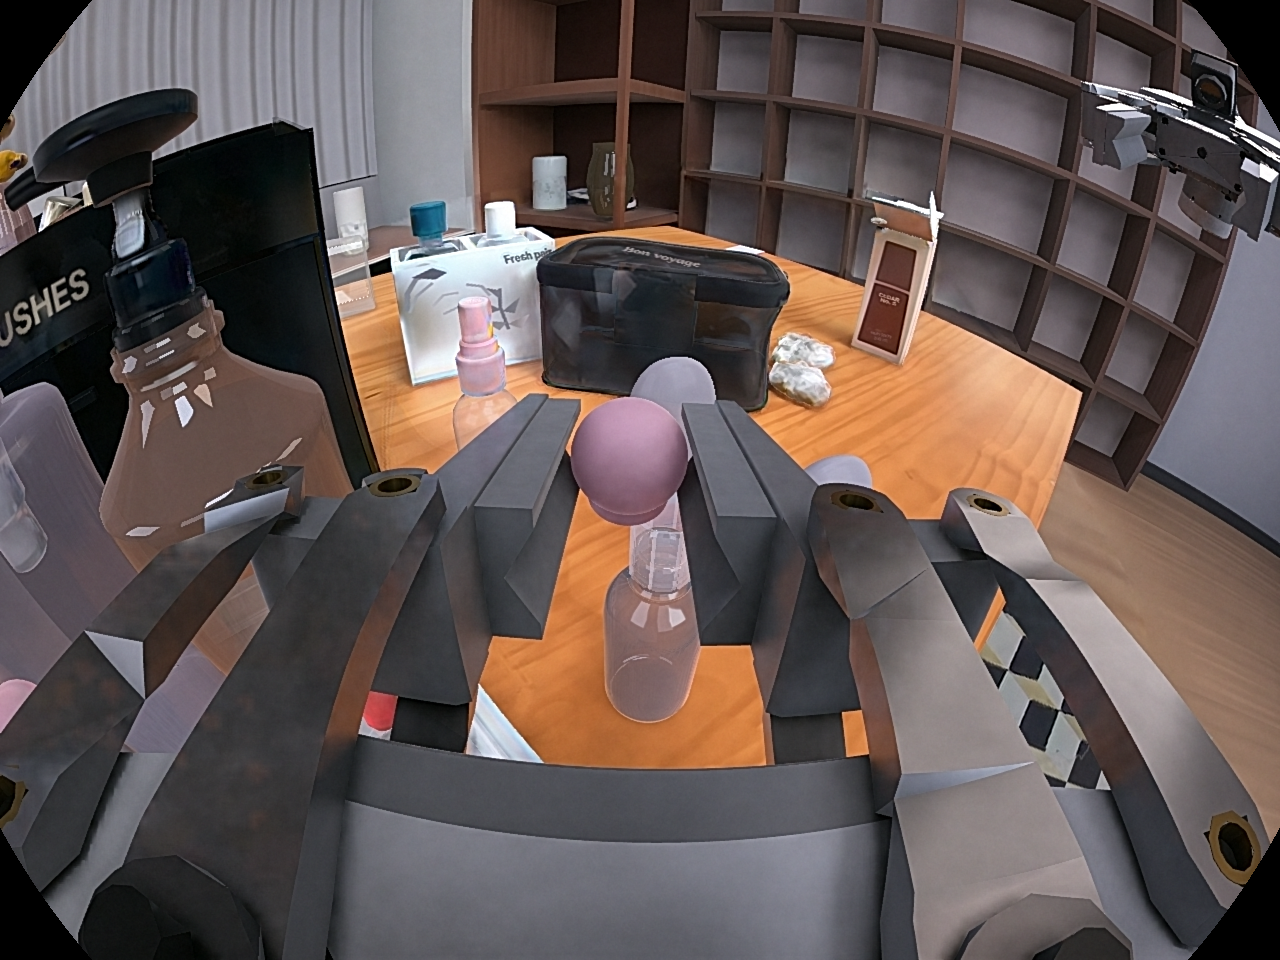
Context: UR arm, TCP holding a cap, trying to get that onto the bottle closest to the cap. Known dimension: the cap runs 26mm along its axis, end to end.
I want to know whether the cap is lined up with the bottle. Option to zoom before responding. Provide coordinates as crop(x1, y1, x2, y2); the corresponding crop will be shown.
crop(520, 360, 760, 600)
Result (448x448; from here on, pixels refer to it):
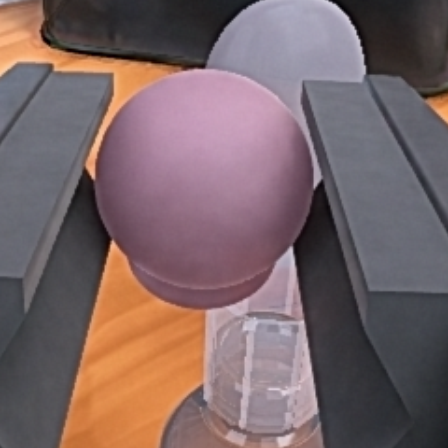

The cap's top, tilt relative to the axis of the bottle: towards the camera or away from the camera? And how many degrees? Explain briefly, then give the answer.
If it were straight, the cap would be seen about 50° from end-on
It's seen about 37° from end-on
Its top leans 50 - 37 = 13° towards the camera, so its bottom points away from the camera
=> Towards, 13°

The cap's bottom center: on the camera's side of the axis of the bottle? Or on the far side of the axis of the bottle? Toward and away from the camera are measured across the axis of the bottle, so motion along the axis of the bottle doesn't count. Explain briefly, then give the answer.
Bottom at (201, 247), bottle at (275, 280)
Gap along the axis ≈ 5.3 mm
Pushed straight on, it lands at (200, 278)
Its miss has a component of 3.5 px towards the camera
Scale that way ≈ 5.13 px/mm
Offset = 3.5 / 5.13 = 0.7 mm
=> Camera's side

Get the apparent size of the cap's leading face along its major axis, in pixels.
152 px

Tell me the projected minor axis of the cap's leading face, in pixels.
121 px

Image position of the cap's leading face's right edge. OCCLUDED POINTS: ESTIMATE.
(277, 252)

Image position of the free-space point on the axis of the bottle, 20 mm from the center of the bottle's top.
(288, 153)

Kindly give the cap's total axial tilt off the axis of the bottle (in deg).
13°

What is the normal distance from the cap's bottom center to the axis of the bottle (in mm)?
9.7 mm
